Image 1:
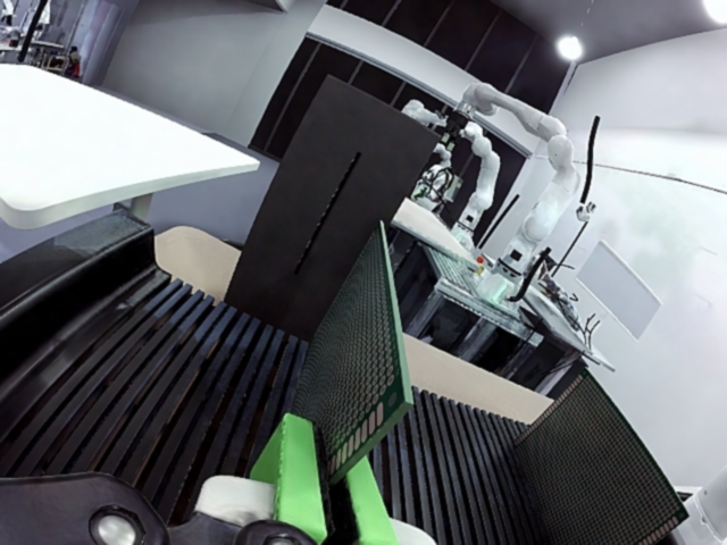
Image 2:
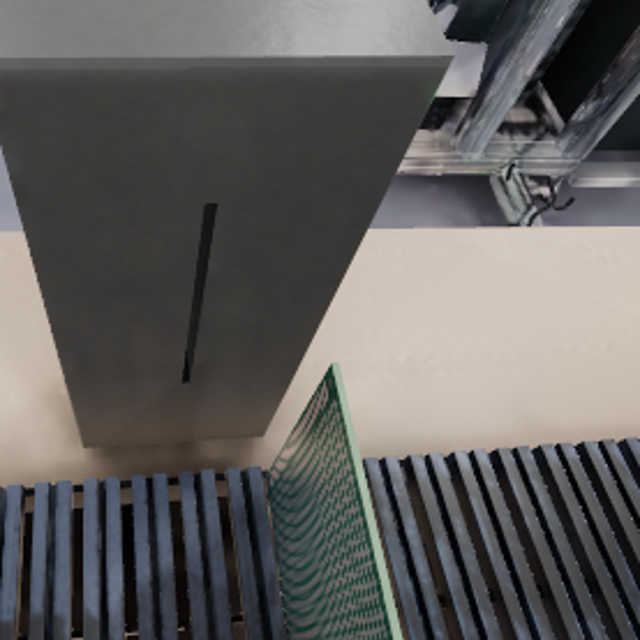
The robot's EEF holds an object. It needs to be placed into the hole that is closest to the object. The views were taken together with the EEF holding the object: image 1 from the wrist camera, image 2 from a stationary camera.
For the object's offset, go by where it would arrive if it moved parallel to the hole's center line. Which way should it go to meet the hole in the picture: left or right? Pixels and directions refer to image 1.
Left

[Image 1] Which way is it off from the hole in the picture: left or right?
Right

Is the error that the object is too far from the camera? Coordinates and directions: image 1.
Yes
